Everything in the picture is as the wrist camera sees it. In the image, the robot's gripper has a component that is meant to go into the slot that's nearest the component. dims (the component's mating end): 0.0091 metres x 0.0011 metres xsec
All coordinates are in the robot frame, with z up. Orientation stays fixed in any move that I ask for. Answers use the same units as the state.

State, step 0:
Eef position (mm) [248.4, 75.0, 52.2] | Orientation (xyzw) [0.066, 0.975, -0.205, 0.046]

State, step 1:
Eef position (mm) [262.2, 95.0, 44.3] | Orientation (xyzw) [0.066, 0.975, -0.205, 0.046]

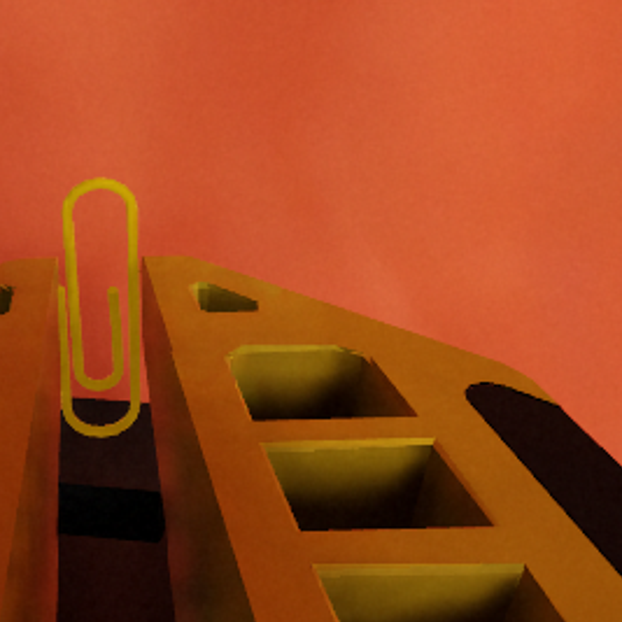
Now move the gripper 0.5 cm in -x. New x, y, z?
[257.2, 95.0, 44.3]
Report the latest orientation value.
[0.066, 0.975, -0.205, 0.046]
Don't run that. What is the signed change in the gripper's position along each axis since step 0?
[13.8, 20.0, -7.9]
